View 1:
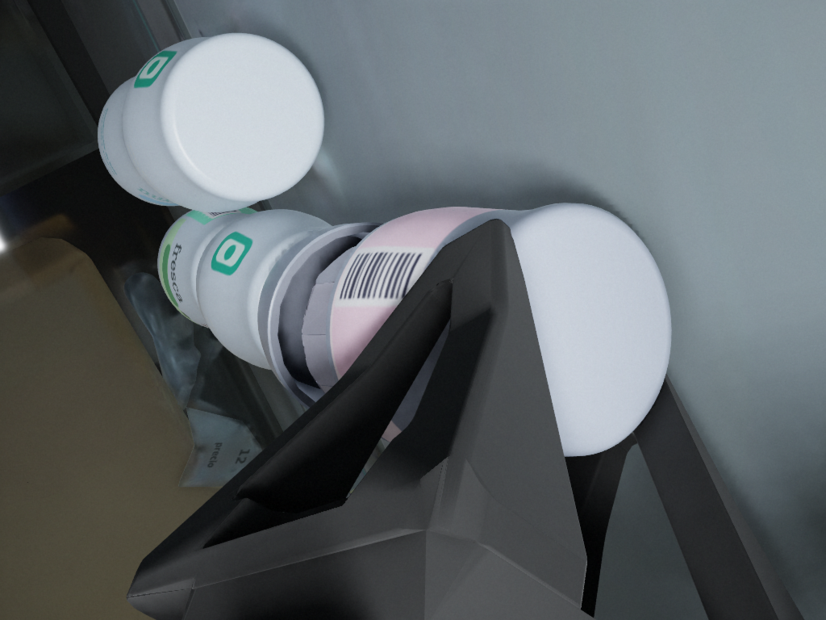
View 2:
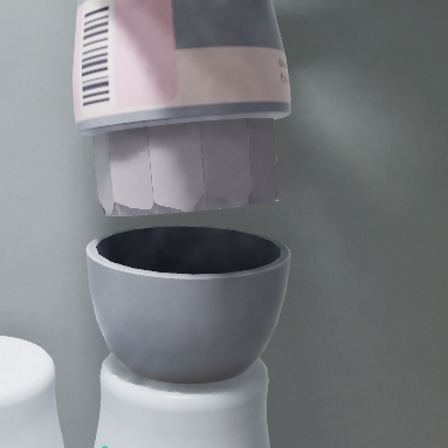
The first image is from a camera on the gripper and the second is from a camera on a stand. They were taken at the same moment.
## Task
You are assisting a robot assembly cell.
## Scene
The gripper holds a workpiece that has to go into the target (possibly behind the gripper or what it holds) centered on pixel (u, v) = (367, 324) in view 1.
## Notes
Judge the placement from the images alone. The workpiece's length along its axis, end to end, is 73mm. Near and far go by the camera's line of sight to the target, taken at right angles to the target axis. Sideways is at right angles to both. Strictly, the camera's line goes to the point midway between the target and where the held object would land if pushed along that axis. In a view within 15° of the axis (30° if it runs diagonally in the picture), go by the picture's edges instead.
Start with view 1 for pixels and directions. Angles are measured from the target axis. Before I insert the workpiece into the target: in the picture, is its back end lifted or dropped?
Lifted
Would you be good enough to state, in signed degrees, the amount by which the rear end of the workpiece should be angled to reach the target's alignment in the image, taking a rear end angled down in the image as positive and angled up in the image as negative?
+11°
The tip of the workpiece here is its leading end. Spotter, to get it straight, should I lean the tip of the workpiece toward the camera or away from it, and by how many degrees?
Away from the camera, 3°
